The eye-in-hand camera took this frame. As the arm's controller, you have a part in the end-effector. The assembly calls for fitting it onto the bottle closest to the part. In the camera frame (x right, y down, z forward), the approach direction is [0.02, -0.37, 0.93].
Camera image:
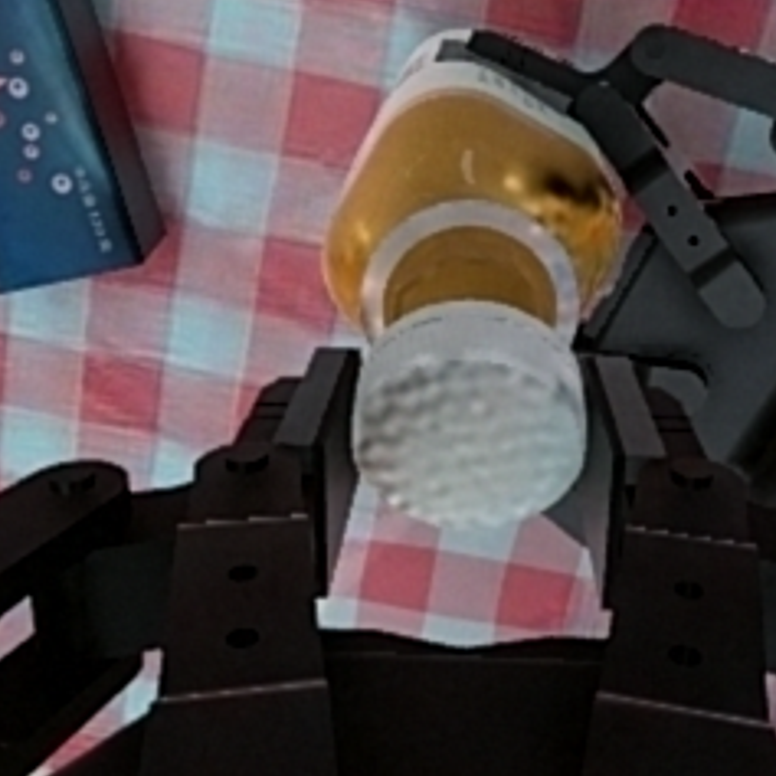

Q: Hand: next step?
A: Swing the part's tail end 12 degrees toward the viewer, pivoting on its leading end. Then slide it straight on.
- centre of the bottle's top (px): (469, 330)
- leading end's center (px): (469, 393)
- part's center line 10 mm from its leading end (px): (468, 434)
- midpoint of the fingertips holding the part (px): (469, 424)
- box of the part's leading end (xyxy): [358, 299, 581, 476]
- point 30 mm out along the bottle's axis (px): (468, 407)
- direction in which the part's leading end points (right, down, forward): [0.04, -0.55, 0.84]
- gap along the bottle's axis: 24.5 mm
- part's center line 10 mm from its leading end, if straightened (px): (469, 423)
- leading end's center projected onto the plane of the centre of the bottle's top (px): (470, 332)
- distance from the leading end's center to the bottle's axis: 0.4 mm
